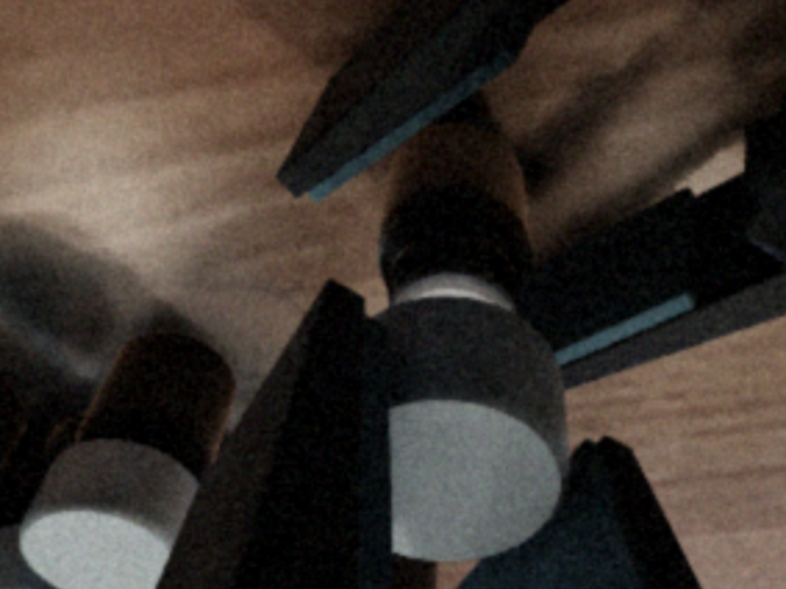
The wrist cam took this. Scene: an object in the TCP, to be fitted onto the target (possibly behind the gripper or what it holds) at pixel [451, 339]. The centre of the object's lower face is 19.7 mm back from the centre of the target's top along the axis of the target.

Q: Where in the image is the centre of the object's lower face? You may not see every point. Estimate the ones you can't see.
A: [449, 391]

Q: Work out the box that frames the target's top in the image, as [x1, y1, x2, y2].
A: [391, 288, 510, 386]

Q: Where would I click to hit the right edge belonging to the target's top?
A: [511, 342]

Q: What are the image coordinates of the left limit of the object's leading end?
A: [333, 386]

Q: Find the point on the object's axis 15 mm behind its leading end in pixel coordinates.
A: [445, 481]

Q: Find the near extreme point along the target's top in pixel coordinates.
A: [453, 287]

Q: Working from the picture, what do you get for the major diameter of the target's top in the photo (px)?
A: 120 px

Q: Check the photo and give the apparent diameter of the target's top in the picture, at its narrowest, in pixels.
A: 98 px

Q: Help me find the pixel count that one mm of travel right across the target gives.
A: 7.1

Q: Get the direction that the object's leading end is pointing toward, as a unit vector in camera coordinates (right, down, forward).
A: [-0.03, -0.69, 0.72]

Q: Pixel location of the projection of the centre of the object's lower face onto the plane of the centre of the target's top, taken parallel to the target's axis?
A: [452, 301]

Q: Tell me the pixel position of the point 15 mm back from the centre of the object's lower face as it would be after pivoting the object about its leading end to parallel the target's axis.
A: [446, 480]

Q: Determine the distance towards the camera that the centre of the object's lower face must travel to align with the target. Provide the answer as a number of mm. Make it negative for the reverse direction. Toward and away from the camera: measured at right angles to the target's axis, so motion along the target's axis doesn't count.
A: -6.4

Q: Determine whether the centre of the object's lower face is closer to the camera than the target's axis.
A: yes

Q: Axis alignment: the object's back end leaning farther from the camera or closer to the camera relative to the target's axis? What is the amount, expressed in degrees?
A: farther, 1°
